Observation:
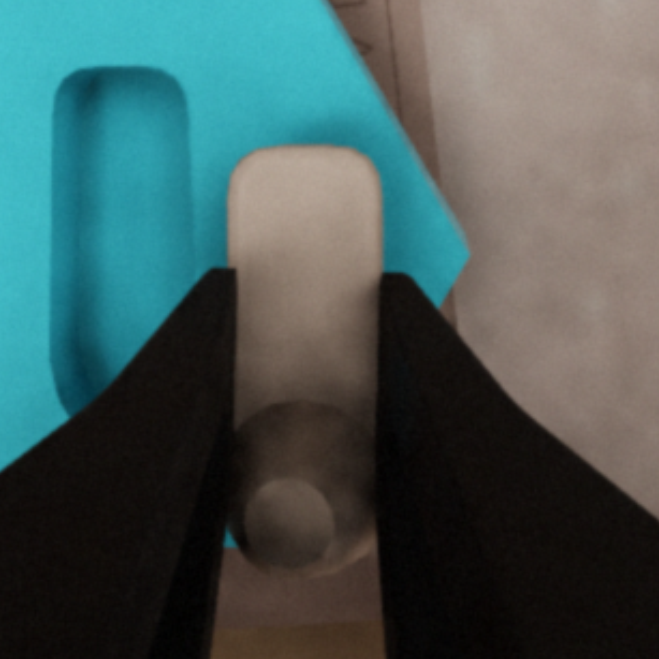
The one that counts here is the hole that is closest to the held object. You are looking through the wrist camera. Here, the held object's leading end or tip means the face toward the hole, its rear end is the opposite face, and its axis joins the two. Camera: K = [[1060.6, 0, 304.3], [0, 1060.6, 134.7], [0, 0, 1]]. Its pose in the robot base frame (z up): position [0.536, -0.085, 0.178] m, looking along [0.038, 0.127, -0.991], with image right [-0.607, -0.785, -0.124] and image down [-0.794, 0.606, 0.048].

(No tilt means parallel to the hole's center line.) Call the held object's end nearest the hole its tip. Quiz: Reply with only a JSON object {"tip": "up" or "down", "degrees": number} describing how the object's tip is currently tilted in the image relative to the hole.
{"tip": "down", "degrees": 2.6}
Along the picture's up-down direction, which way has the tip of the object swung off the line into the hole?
Downward
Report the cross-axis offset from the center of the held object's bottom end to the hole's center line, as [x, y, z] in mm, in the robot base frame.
[22.4, 14.6, 0.0]
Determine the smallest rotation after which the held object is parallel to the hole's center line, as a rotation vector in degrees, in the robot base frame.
[-2, -2, 0]
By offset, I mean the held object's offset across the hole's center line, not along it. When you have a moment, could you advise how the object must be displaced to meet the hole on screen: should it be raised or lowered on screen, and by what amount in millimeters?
Raised, 9 mm
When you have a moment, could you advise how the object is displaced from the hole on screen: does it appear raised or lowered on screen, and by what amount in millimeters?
Lowered, 9 mm
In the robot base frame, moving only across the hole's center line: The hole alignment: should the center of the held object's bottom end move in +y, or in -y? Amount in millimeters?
+y, 15 mm
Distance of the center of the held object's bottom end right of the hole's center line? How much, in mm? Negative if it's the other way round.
25
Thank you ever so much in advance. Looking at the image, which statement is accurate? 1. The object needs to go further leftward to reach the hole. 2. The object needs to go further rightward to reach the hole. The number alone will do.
1
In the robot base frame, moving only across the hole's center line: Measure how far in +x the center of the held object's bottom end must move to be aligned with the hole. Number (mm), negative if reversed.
22
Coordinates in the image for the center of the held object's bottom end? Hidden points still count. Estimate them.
(310, 345)
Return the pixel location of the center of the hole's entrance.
(122, 252)
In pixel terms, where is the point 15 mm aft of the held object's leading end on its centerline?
(293, 374)
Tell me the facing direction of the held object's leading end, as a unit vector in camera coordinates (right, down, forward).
[0.12, 0.00, 0.99]
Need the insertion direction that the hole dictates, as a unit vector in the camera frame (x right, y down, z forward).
[0.12, -0.05, 0.99]
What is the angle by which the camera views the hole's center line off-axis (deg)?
19.1 degrees
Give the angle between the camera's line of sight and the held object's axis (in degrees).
13.2 degrees
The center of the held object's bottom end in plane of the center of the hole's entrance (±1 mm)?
no
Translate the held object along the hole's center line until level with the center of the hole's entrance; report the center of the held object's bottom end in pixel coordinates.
(319, 326)
